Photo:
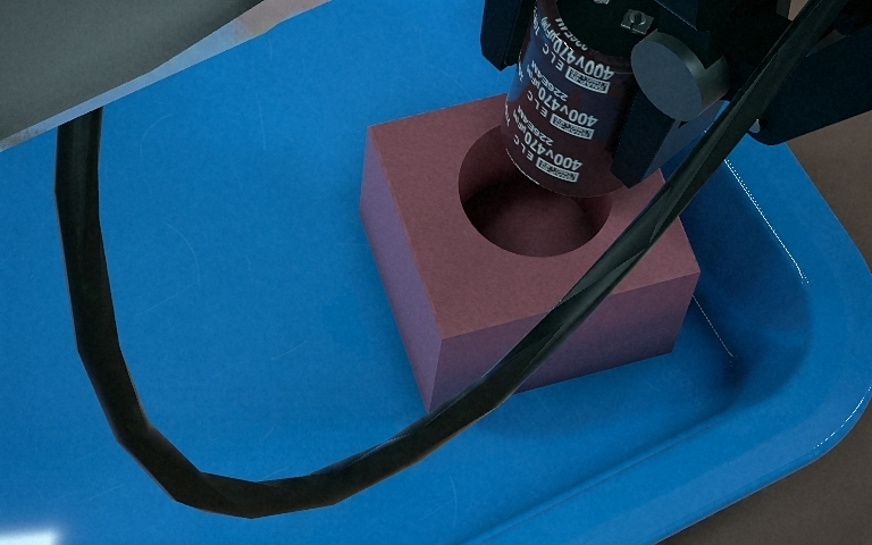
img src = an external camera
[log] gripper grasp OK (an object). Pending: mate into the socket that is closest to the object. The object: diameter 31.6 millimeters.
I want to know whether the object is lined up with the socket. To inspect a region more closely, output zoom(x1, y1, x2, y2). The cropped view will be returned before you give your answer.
zoom(360, 0, 750, 390)
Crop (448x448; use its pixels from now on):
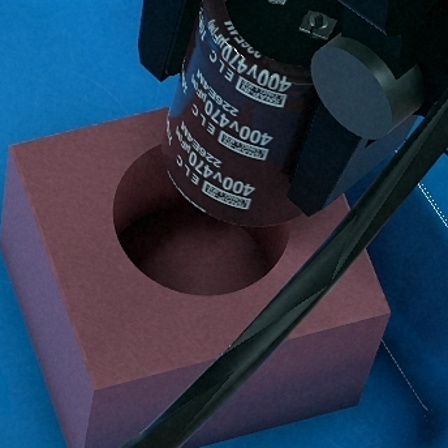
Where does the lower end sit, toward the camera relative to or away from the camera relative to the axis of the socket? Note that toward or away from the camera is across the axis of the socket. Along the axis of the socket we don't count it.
Away
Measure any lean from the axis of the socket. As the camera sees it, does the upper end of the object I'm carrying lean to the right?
Yes
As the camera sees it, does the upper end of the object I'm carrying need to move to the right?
No
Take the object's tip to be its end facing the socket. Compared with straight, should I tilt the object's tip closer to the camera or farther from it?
Farther from the camera.
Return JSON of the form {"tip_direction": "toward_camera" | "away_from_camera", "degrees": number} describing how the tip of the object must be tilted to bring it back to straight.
{"tip_direction": "away_from_camera", "degrees": 5}
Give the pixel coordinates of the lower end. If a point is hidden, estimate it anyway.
x=246, y=155
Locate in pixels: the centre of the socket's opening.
x=202, y=215
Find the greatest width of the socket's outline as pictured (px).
179 px
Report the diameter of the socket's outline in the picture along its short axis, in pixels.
157 px
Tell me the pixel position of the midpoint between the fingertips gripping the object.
x=265, y=106
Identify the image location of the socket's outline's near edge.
x=183, y=293
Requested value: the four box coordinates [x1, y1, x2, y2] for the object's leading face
[160, 83, 331, 229]
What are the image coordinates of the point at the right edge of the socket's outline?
x=289, y=235
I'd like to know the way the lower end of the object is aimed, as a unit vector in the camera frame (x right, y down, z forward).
[-0.14, 0.50, 0.85]
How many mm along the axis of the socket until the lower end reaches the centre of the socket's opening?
3.6 mm
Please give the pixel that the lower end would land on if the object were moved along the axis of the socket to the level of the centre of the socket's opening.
x=244, y=165
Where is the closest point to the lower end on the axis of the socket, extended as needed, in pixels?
x=204, y=206
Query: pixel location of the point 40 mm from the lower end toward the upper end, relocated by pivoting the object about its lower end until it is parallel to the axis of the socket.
x=273, y=40
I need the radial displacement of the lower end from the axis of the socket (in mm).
13.3 mm
